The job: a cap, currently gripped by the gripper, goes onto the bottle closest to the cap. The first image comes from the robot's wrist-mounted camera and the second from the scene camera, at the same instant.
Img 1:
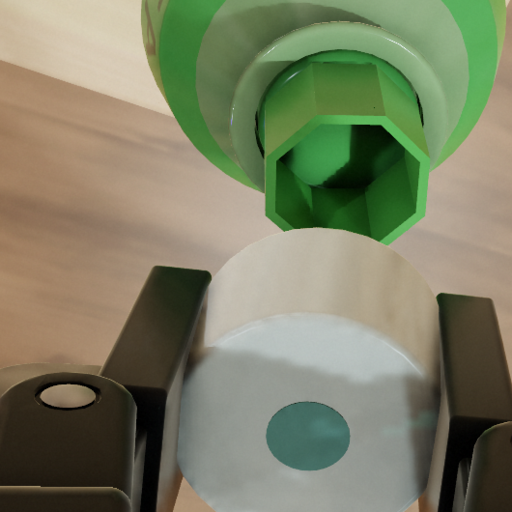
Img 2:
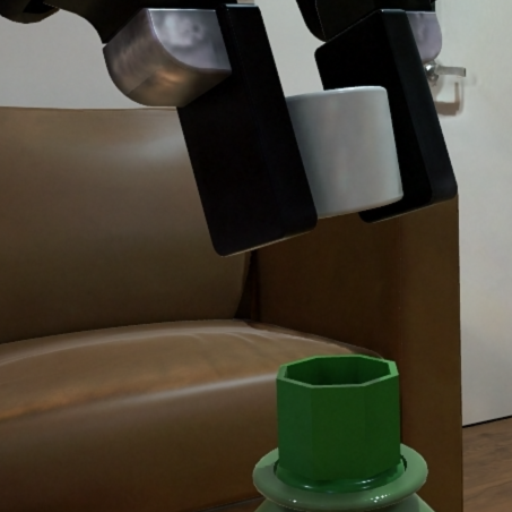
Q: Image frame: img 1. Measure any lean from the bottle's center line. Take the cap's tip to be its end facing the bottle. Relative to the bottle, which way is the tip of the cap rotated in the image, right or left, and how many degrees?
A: Right, 6.0 degrees

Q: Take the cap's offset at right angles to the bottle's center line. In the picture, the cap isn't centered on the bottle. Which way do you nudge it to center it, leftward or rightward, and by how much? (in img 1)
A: Rightward, 5.3 mm

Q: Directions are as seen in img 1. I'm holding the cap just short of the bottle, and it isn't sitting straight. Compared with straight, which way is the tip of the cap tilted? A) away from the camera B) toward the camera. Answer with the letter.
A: A

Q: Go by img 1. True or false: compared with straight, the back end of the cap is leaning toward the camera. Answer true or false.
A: true

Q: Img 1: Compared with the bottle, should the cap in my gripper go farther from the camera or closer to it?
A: It should go closer to the camera.

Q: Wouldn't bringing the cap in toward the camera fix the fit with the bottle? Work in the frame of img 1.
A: Yes
